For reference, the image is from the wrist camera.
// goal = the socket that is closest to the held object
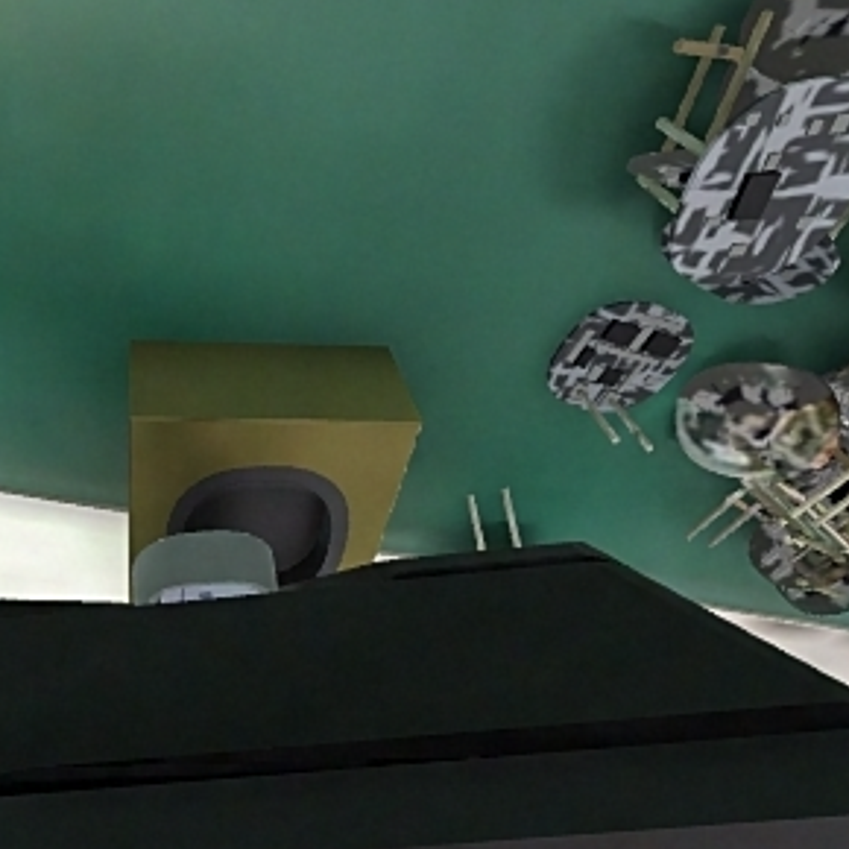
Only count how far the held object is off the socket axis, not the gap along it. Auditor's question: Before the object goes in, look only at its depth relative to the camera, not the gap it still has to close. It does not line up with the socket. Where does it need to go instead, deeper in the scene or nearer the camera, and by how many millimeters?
Deeper in the scene, 5.8 mm

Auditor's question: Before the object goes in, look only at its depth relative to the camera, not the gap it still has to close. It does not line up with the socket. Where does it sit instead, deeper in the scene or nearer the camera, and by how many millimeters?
Nearer the camera, 5.8 mm

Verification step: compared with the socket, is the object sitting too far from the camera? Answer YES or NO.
NO

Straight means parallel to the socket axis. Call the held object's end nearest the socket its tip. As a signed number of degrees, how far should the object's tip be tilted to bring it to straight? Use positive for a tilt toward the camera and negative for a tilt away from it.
-17.3°

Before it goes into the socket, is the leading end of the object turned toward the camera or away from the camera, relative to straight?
toward

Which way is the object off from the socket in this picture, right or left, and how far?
Left, 10.5 mm
